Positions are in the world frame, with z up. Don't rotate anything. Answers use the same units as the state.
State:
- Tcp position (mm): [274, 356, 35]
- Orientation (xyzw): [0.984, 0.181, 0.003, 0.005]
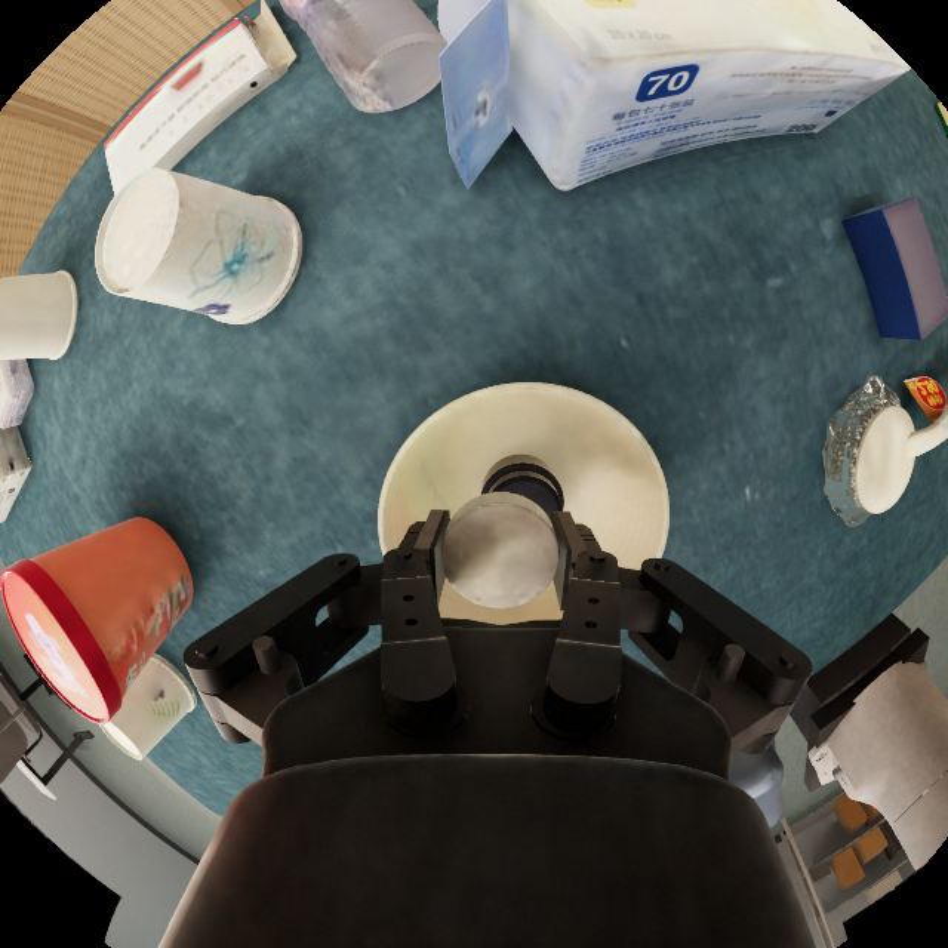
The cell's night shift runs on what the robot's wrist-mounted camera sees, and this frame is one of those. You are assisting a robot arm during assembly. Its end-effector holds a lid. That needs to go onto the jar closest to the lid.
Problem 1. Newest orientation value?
[0.984, 0.181, 0.003, 0.005]
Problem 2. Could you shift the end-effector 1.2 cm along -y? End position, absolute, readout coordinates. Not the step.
[274, 344, 35]
